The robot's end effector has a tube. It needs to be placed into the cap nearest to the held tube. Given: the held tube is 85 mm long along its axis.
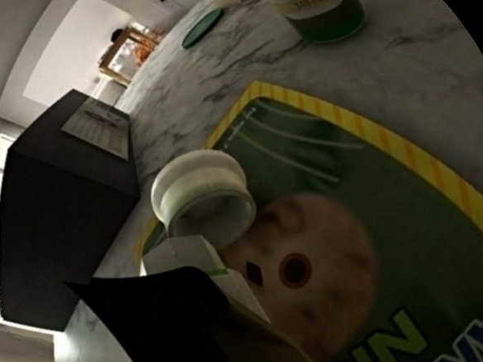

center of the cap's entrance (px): (213, 225)
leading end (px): (177, 262)
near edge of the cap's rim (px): (208, 197)
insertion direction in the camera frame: [-0.27, -0.72, 0.64]
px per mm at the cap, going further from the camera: 2.0
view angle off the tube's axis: 56°
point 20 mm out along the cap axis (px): (237, 282)
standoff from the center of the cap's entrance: 7 mm
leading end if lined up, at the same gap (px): (221, 242)
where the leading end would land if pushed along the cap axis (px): (172, 244)
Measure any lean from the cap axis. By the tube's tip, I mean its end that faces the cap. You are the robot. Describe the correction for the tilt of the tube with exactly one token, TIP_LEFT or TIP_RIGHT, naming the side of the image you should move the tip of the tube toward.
TIP_RIGHT
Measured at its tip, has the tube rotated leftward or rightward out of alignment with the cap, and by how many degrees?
Leftward, 7°
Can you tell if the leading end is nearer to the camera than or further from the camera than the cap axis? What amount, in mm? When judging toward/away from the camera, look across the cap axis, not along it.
further, 2 mm
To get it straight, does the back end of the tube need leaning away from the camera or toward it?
Away from the camera
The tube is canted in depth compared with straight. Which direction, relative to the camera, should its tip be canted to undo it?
Toward the camera
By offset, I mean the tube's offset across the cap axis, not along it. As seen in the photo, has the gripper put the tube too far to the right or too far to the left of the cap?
It has put it too far to the left.
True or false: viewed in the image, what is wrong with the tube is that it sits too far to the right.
False
